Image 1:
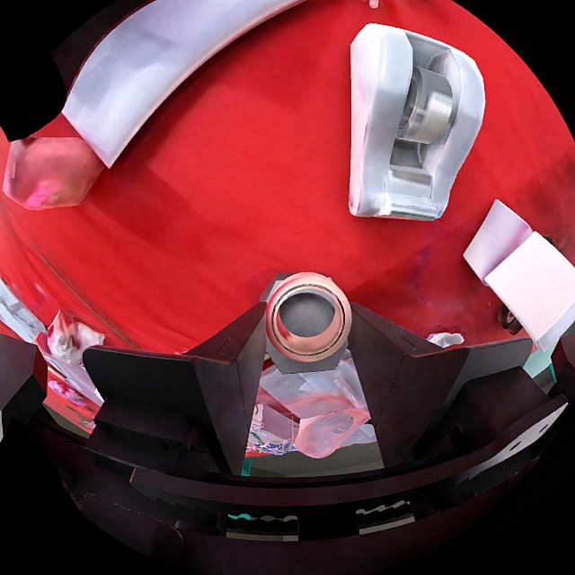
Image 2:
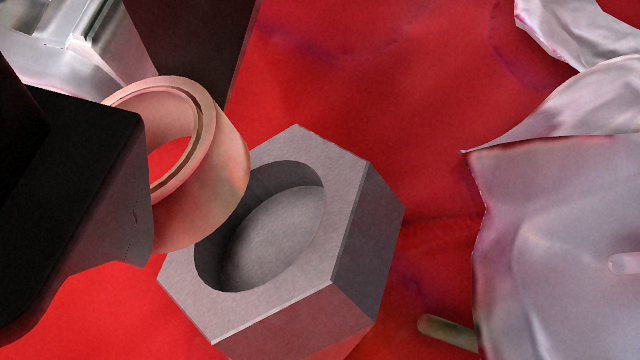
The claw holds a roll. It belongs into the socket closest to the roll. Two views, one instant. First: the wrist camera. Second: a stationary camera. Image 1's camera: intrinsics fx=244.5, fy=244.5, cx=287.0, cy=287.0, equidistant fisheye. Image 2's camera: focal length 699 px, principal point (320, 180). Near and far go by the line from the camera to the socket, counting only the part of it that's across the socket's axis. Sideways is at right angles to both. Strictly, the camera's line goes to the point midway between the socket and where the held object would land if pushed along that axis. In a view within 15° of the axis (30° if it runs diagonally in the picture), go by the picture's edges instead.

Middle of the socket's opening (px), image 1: (306, 326)
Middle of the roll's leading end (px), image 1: (307, 310)
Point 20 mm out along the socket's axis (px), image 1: (310, 330)
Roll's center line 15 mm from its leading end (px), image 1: (308, 319)
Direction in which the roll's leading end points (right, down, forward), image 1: [0.04, -0.16, 0.99]
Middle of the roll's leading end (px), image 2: (178, 184)
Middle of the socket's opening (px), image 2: (256, 222)
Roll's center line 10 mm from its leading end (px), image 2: (155, 161)
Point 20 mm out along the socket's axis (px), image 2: (205, 174)
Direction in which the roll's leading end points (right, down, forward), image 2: [0.33, 0.51, 0.79]
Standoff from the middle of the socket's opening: 18.4 mm
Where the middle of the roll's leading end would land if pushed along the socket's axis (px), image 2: (226, 227)
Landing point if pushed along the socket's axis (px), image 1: (303, 309)
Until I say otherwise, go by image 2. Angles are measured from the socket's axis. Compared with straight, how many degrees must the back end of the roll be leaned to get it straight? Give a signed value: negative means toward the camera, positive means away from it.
+13°
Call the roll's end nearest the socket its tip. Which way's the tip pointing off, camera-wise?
Away from the camera.
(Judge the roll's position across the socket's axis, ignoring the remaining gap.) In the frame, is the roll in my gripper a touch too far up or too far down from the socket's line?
down
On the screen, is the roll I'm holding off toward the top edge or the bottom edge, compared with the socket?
bottom
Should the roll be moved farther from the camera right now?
No
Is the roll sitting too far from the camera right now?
Yes
